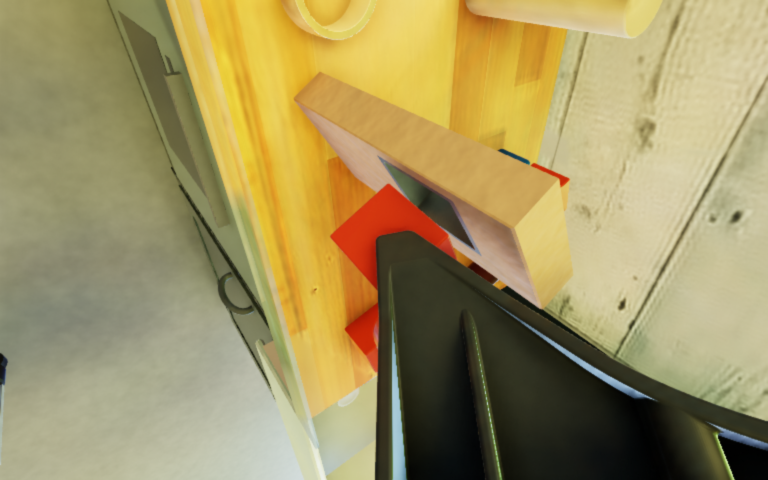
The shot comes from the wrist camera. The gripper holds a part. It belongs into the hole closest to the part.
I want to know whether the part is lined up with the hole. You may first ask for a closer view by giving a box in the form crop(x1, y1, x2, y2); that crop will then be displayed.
crop(350, 80, 580, 310)
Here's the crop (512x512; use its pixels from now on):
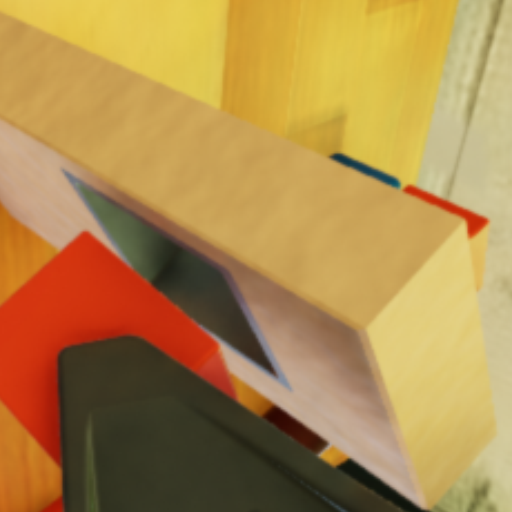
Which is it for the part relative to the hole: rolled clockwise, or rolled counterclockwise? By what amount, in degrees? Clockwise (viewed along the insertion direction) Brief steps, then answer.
Across its leading end, its midline runs from (109, 273) to (237, 386)
Matched to the hole, that would run from (114, 281) to (234, 379)
So it's rolled about 8° clockwise
Answer: Clockwise, 8°
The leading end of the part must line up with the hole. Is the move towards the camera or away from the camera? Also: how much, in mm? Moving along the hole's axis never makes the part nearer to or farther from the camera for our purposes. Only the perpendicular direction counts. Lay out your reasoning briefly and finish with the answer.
Leading end at (169, 327), hole at (177, 280)
Gap along the axis ≈ 8.0 mm
Pushed straight in, it lands at (203, 291)
Its miss has a component of 10.1 px towards the camera
Scale that way ≈ 1.34 px/mm
Offset = 10.1 / 1.34 = 7.5 mm
Answer: Away, 7.5 mm
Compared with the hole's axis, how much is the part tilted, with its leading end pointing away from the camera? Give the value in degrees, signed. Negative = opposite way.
1
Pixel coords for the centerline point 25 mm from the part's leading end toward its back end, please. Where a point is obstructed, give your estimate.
(54, 431)
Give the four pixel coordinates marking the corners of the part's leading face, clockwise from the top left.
(85, 226), (221, 344), (249, 422), (130, 314)
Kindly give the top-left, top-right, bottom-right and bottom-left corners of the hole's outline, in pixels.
(73, 180), (221, 271), (279, 379), (145, 287)
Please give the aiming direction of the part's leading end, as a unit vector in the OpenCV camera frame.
[0.74, -0.67, 0.08]
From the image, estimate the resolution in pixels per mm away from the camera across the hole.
1.3
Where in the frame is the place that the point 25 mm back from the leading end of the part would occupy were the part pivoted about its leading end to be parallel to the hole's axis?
(63, 440)
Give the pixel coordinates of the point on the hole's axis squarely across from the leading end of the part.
(145, 315)
